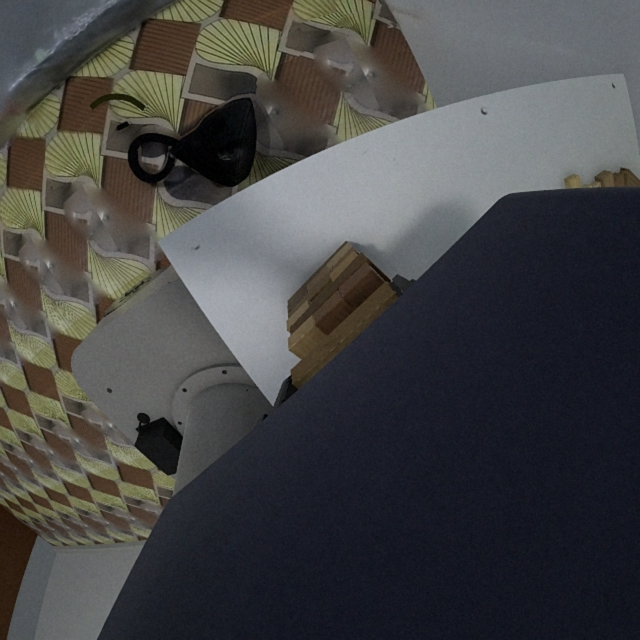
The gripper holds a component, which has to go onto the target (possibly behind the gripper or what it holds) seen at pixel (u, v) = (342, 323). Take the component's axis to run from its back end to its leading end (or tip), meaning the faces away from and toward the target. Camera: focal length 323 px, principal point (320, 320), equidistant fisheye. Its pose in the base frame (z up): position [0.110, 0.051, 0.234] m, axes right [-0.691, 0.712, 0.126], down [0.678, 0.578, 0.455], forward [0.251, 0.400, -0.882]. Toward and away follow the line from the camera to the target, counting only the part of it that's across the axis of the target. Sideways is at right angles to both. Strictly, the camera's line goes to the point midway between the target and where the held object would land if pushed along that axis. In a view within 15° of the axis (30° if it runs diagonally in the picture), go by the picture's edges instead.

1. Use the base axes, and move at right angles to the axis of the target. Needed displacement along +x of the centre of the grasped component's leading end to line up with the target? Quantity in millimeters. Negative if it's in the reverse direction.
1

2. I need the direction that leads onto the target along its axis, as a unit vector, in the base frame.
[0.00, 0.00, -1.00]

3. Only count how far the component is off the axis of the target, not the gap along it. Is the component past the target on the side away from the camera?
No

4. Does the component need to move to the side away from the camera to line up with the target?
Yes

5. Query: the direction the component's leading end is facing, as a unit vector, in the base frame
[-0.01, -0.01, -1.00]

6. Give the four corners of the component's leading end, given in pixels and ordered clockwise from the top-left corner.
(289, 370), (385, 280), (412, 308), (319, 390)

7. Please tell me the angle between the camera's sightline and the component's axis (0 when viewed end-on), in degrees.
34

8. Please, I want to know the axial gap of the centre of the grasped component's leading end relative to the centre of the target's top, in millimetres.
21

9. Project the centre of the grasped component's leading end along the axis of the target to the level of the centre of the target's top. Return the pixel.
(342, 320)
